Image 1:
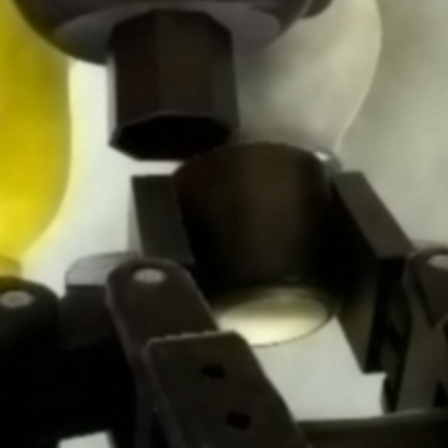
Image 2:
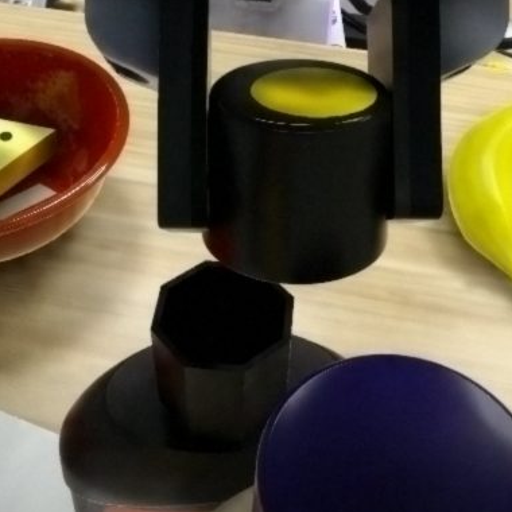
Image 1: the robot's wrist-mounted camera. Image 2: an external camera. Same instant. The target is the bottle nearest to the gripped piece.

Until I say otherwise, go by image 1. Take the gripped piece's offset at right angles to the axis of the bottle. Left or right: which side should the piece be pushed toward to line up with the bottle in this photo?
left
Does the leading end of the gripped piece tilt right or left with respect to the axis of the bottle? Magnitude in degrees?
2° left
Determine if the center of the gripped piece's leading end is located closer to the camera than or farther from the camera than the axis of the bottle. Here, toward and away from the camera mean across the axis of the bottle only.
closer
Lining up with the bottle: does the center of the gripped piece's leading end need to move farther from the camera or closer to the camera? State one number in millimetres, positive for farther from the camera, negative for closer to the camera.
4.8
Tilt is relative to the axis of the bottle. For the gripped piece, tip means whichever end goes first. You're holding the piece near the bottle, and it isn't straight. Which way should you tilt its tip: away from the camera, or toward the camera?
toward
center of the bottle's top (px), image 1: [173, 138]
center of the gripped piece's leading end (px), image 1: [245, 191]
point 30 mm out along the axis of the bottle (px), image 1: [180, 286]
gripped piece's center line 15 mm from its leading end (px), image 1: [254, 261]
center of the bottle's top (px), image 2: [223, 312]
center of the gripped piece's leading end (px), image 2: [294, 230]
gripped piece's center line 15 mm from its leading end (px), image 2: [297, 153]
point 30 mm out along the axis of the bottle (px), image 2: [221, 188]
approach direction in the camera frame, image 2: [-0.02, 0.70, 0.71]
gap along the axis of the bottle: 13.9 mm
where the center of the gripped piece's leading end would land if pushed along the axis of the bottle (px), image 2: [290, 283]
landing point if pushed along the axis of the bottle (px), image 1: [240, 123]
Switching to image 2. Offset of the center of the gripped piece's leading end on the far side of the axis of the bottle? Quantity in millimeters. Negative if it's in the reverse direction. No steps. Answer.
7.3
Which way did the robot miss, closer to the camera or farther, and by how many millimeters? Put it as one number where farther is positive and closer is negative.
+7.3 mm
